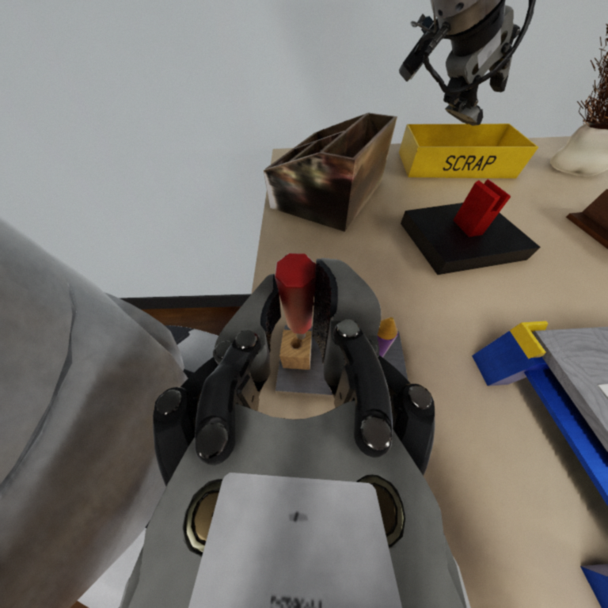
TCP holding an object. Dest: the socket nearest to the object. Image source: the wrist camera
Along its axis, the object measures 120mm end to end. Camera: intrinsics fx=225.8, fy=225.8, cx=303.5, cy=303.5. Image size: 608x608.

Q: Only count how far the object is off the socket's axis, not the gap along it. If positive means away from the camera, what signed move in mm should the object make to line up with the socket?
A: +3 mm
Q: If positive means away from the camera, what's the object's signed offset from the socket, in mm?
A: -3 mm
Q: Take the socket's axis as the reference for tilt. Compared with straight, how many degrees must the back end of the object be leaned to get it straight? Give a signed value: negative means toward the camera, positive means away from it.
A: +13°
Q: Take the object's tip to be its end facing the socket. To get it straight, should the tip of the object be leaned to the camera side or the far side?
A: Lean it 13° to the camera side.
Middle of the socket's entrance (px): (295, 343)
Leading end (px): (300, 335)
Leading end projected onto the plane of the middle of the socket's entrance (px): (301, 345)
